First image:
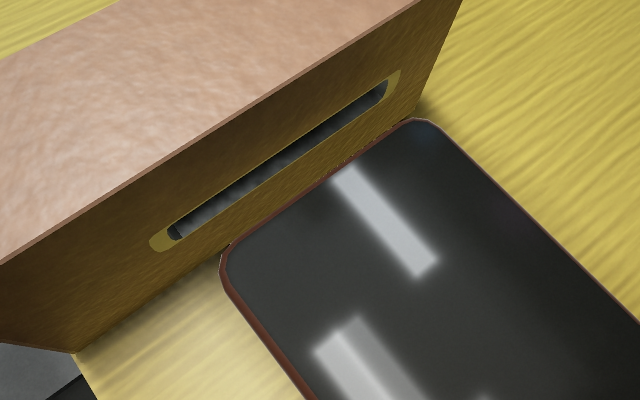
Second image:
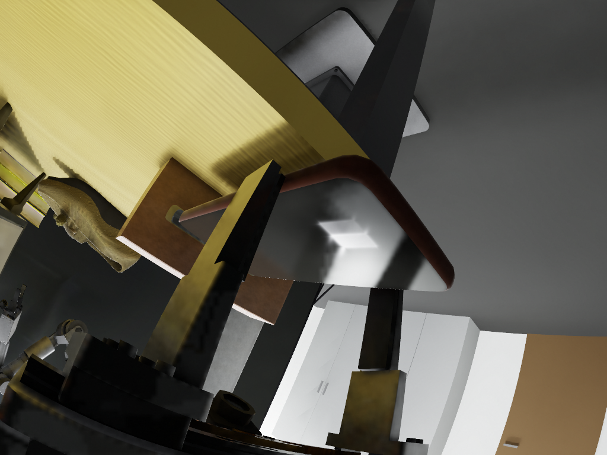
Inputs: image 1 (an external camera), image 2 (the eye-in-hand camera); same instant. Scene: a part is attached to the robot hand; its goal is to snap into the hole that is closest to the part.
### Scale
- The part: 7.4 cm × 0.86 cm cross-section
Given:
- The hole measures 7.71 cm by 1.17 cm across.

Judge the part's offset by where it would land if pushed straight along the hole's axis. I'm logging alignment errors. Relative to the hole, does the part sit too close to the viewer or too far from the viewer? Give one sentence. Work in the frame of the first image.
It sits too close to the viewer.
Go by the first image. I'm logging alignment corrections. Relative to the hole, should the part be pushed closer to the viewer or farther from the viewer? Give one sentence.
It should be pushed farther from the viewer.
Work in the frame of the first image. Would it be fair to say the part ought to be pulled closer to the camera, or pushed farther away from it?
pushed
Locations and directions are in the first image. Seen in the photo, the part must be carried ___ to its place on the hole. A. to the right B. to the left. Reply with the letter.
B
